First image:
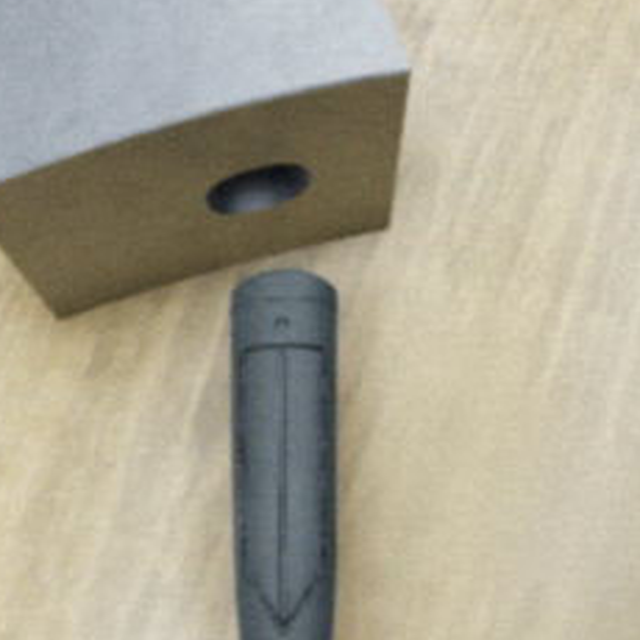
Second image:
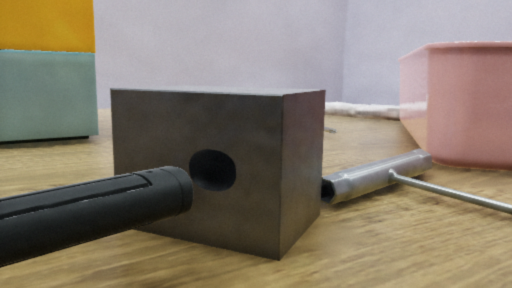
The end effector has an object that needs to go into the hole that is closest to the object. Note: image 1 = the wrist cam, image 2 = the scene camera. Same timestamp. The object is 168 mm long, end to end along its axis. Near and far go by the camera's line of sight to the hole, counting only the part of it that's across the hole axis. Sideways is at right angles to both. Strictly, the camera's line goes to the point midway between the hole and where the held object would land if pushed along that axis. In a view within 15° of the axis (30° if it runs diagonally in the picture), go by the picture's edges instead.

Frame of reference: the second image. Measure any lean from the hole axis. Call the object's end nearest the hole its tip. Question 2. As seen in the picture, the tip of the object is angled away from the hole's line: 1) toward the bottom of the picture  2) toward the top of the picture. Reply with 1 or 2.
1
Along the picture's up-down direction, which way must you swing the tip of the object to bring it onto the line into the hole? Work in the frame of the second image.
Upward
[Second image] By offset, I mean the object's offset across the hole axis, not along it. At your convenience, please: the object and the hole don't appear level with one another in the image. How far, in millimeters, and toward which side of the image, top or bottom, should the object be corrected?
Toward the top, 1.4 mm
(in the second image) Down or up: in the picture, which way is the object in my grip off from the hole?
down
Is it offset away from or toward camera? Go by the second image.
Away
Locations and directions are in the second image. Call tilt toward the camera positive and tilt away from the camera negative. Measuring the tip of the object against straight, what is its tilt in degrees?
+13°
